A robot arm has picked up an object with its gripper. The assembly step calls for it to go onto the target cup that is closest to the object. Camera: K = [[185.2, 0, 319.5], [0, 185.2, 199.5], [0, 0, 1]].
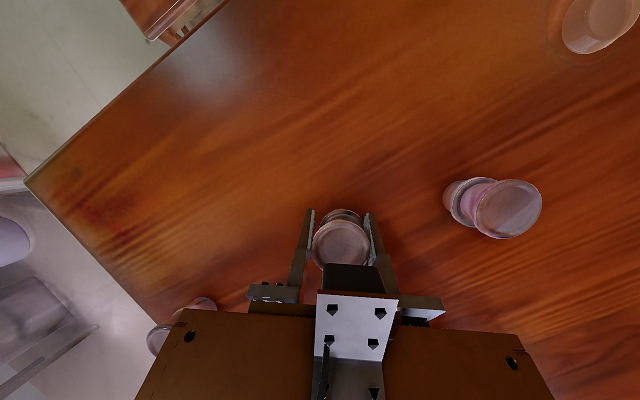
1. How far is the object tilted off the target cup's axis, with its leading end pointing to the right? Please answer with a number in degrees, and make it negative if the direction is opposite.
-1

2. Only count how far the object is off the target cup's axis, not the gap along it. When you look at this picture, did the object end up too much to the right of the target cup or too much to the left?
left

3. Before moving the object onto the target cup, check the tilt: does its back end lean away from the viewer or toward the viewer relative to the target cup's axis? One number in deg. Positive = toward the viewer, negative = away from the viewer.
3

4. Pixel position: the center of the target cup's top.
[342, 233]

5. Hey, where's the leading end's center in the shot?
[338, 236]

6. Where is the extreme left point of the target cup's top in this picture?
[318, 236]

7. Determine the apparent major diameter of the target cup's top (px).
48 px

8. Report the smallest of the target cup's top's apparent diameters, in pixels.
44 px

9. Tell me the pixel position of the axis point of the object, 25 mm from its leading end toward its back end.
[340, 250]

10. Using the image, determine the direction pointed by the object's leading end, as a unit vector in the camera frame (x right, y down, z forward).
[0.04, -0.18, 0.98]

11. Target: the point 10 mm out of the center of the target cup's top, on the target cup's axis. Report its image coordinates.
[343, 238]

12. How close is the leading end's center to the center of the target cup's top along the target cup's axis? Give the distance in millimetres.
5 mm

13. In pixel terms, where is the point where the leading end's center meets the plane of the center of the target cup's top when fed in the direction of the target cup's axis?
[338, 233]

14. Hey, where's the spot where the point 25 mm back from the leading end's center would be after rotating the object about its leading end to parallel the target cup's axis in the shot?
[340, 251]
